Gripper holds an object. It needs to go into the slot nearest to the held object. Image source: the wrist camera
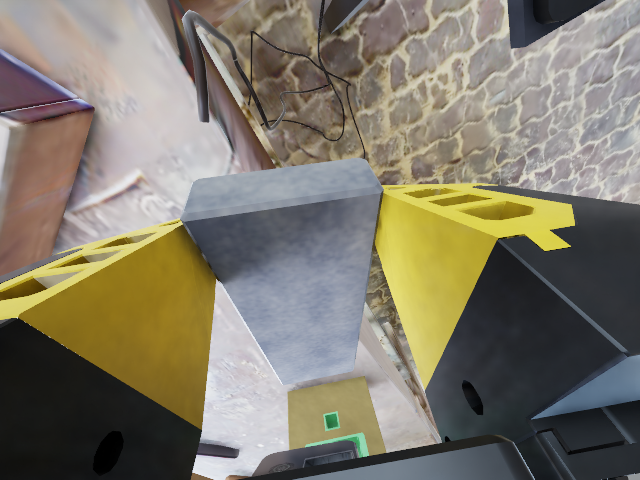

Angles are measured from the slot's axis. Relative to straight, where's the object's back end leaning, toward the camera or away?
It's leaning toward the camera.
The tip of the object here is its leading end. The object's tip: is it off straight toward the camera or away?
Away, by 13°.
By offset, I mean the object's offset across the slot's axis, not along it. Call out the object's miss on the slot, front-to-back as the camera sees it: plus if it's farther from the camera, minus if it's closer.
+7.4 mm
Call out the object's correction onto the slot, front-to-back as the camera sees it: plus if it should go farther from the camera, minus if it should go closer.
-7.4 mm
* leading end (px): (316, 365)
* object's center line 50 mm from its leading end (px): (311, 341)
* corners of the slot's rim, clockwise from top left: (310, 446), (358, 435), (363, 458), (312, 469)
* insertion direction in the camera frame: [0.12, 0.82, 0.56]
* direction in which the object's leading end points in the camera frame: [0.05, 0.68, 0.73]
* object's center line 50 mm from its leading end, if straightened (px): (307, 326)
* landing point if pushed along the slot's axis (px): (335, 444)
